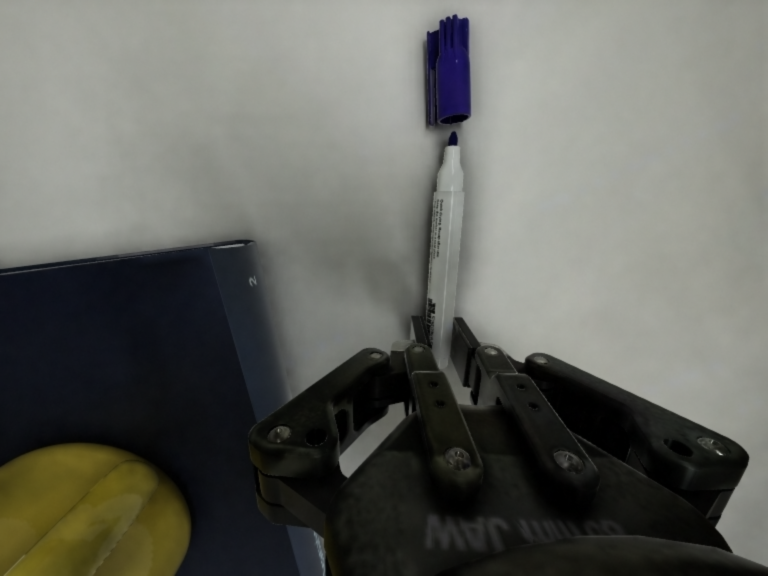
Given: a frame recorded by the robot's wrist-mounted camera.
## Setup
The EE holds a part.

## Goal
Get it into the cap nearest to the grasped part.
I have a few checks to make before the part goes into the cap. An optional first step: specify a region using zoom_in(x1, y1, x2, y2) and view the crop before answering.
zoom_in(380, 90, 490, 200)
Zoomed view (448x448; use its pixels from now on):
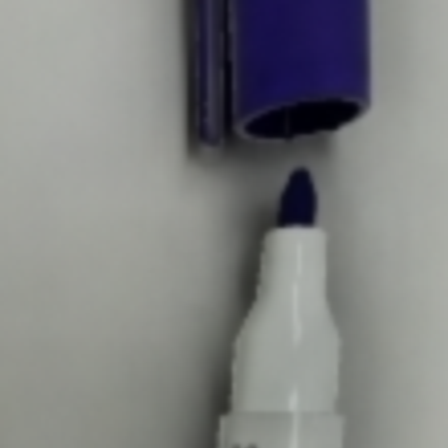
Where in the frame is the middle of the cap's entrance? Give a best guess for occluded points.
[302, 119]
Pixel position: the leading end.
[300, 167]
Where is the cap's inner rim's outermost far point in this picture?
[302, 135]
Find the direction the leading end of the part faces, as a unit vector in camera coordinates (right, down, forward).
[0.03, -0.98, -0.20]
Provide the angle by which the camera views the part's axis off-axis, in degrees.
72.4
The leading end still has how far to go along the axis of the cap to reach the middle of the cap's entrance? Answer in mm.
5.0 mm
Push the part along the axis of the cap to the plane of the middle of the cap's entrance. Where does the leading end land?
[299, 120]
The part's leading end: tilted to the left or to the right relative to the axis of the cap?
right
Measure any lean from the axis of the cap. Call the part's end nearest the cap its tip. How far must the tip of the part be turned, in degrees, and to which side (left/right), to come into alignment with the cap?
6.2 degrees, left
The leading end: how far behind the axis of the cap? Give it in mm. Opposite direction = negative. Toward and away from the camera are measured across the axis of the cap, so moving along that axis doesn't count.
0.2
